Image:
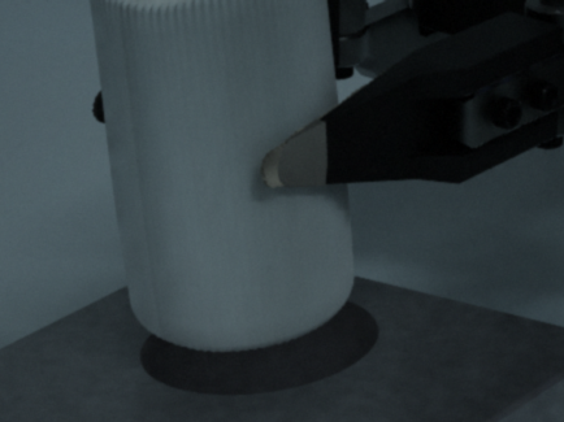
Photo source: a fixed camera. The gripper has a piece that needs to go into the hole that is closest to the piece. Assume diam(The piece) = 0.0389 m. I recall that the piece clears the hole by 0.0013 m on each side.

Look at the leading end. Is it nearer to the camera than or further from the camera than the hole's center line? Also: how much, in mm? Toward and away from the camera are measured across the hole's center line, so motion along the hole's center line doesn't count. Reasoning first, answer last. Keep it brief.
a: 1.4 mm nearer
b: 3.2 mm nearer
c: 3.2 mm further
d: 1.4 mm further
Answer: Leading end at (243, 296), hole at (259, 341)
Gap along the axis ≈ 8.0 mm
Pushed straight in, it lands at (248, 339)
Its miss has a component of 3.4 px further from the camera
Scale that way ≈ 2.39 px/mm
Offset = 3.4 / 2.39 = 1.4 mm
=> d
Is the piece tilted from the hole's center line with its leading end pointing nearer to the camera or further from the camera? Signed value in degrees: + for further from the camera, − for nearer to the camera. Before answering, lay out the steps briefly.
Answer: If it were straight, the piece would be seen about 67° from end-on
It's seen about 58° from end-on
Its top leans 67 - 58 = 9° nearer to the camera, so its leading end points further from the camera
=> +9
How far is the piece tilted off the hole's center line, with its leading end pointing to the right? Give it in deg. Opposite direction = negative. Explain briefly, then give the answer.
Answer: Leading end at (243, 296)
50 mm back along its center line: (212, 29)
If it were straight, that would be at (209, 12)
The difference has a component of 1.4 px to the right
At about 6.28 px/mm, that's 1.4 / 6.28 = 0.2 mm
Its top leans asin(0.2 / 50) = 0° that way
=> 0
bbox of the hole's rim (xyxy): [139, 292, 378, 394]
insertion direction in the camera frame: [0.10, 0.91, 0.40]
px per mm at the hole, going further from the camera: 2.4
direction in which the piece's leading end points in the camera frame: [0.09, 0.84, 0.53]
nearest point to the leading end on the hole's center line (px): (254, 298)
